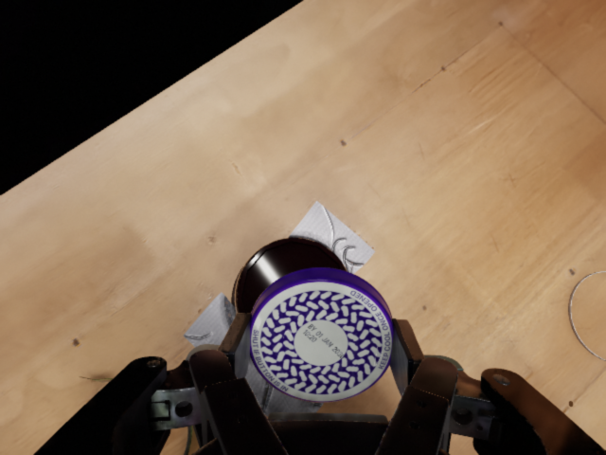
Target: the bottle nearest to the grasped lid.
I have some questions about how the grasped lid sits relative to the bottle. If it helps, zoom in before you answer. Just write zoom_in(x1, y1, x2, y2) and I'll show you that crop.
zoom_in(170, 135, 490, 455)
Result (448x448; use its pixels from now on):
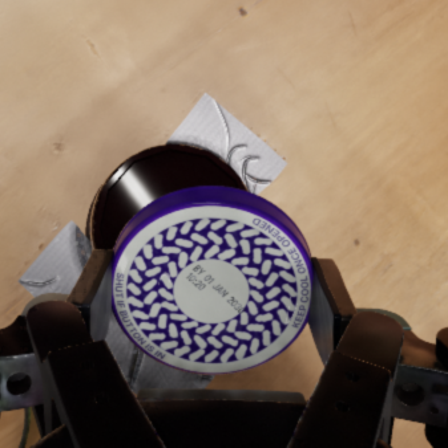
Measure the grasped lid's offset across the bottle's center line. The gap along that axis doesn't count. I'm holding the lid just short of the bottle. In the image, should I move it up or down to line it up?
up
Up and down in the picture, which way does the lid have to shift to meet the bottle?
Up
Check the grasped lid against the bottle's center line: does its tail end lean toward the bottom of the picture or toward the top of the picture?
down
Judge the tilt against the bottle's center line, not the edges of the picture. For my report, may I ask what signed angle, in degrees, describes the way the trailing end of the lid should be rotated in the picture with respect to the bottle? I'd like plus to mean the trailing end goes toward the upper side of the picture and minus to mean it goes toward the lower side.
+32°
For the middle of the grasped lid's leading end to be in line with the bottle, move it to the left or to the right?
left
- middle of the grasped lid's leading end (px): x=211, y=276
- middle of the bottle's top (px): x=175, y=222
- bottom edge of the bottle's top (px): x=175, y=307
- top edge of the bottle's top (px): x=175, y=143
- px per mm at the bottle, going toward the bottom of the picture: 2.7
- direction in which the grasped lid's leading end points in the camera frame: [0.04, -0.33, 0.94]
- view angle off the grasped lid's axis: 35 degrees
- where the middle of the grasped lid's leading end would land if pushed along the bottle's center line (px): x=205, y=273
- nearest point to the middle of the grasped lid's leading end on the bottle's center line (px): x=177, y=220
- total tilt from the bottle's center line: 32 degrees
